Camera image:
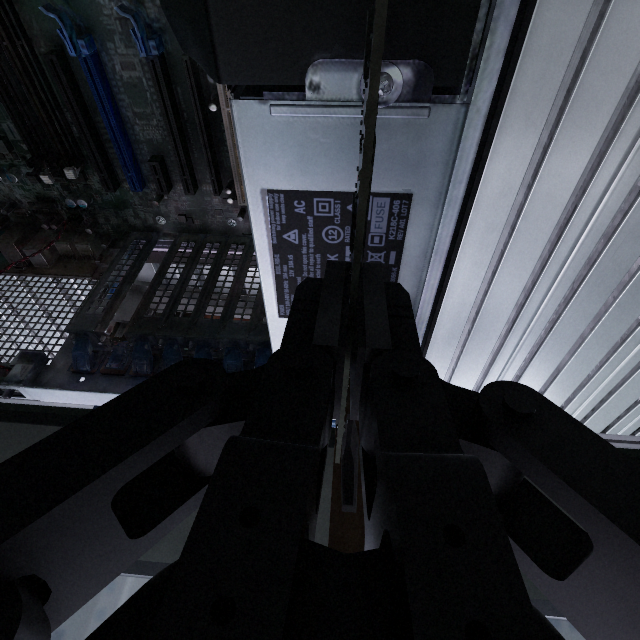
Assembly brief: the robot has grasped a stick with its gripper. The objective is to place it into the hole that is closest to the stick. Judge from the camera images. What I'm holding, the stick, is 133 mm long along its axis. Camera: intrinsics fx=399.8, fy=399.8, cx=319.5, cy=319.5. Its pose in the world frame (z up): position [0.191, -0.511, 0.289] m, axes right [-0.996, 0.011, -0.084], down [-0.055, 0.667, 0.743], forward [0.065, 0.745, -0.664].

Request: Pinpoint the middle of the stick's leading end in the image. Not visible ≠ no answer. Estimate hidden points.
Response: [339, 426]
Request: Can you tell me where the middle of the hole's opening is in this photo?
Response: [349, 458]
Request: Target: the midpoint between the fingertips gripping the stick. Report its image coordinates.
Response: [350, 304]
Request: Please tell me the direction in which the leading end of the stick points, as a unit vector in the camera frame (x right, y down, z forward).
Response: [-0.02, 0.74, 0.67]
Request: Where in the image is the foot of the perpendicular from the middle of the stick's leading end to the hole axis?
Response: [350, 452]
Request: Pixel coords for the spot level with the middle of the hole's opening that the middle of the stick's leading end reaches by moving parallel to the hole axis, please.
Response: [338, 433]
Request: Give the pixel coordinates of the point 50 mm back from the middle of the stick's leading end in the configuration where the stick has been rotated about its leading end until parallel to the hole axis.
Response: [343, 345]
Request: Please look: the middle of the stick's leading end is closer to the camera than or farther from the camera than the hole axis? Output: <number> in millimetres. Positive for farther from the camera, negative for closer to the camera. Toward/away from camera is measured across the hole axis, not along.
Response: 9.9
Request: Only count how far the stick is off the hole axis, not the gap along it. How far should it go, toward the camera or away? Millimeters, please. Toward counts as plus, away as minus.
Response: +9.9 mm
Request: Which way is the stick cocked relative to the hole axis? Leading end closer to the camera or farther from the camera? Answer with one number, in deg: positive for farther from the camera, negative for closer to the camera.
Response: -6
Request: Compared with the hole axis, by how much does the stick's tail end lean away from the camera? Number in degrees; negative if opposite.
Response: 6
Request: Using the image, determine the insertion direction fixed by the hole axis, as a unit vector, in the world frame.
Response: [0.00, 1.00, 0.00]
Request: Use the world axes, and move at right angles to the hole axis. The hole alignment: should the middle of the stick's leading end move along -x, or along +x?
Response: -x
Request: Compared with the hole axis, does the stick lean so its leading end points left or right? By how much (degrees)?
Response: Left, 1°
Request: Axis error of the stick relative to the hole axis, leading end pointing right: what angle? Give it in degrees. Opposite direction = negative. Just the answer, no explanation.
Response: -1
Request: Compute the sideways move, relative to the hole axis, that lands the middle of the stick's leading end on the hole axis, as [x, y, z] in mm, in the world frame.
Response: [-4.7, 0.0, 10.1]
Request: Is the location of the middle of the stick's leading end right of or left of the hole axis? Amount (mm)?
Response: Left, 5.0 mm
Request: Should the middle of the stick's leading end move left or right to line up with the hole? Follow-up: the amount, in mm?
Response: Right, 5.0 mm
